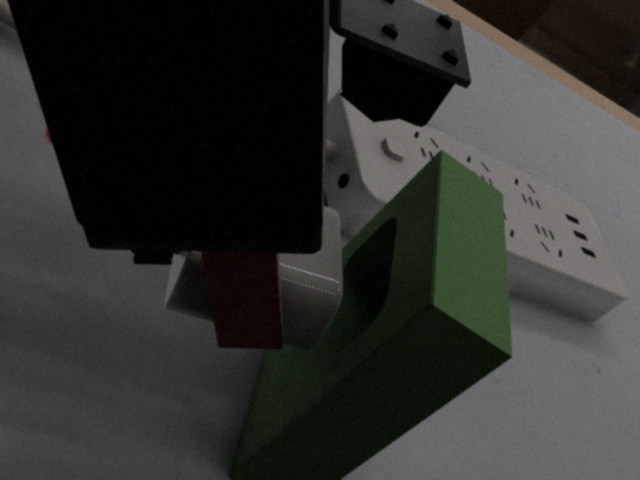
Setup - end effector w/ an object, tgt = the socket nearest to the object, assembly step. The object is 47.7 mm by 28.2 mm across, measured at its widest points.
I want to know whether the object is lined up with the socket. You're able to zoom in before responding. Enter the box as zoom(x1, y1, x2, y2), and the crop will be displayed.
zoom(190, 150, 480, 440)
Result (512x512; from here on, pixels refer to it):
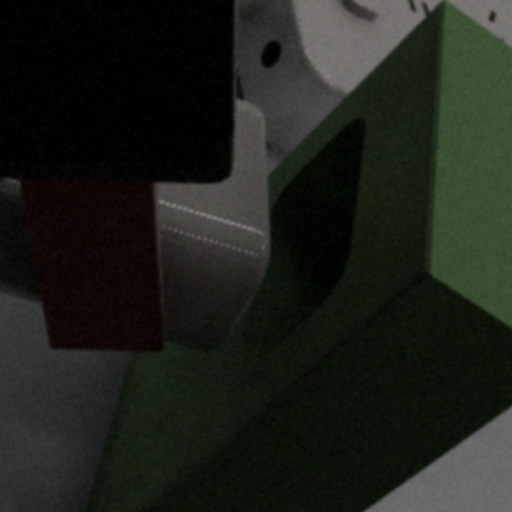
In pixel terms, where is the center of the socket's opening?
(304, 236)
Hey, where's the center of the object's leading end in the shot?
(241, 227)
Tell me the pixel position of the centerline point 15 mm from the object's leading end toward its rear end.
(166, 204)
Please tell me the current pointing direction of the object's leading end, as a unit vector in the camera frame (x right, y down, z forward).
[0.92, 0.30, 0.27]
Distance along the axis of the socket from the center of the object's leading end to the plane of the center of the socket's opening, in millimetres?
10 mm
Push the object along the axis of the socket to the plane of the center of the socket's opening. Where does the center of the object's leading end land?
(284, 255)
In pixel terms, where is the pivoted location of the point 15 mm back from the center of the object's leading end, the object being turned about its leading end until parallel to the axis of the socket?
(175, 185)
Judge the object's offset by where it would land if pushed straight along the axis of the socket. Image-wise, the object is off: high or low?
Low
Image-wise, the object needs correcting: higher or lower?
Higher
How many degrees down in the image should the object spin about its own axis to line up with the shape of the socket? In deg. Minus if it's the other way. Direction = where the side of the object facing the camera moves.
2
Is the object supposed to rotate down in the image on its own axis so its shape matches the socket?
Yes
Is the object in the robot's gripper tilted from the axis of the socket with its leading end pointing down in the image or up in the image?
Up
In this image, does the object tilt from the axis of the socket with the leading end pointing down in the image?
No
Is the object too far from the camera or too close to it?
Too far from the camera, by 4 mm.
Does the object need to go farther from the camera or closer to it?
Closer to the camera, by 4 mm.
